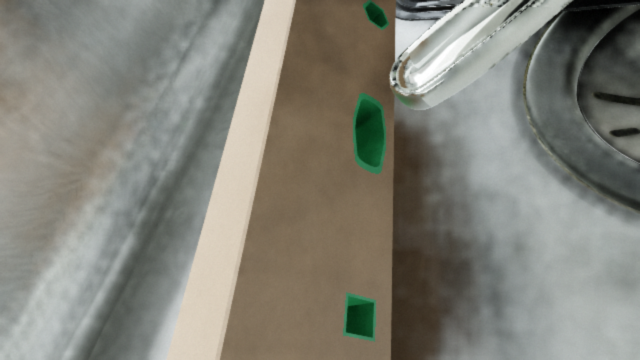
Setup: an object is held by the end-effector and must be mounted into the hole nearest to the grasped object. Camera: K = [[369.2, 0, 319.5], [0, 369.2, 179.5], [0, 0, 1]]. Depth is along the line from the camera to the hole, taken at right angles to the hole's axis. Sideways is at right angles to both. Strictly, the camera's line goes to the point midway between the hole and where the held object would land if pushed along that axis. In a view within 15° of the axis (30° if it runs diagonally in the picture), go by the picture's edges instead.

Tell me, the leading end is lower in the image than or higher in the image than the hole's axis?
higher

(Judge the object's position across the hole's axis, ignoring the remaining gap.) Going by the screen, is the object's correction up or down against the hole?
The correction is down on the screen.

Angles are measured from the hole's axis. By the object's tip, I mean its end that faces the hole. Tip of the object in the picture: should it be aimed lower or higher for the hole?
higher

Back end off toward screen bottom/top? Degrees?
Toward screen top, 2°

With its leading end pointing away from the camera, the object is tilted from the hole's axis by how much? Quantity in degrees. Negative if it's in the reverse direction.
-17

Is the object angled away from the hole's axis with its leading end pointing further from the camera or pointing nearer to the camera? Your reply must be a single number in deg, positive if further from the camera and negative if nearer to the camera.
-17
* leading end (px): [396, 94]
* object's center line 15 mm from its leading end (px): [446, 55]
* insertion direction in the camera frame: [-0.56, 0.34, 0.76]
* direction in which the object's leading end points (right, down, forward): [-0.70, 0.49, 0.53]
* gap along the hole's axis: 13.0 mm
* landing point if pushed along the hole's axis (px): [363, 117]
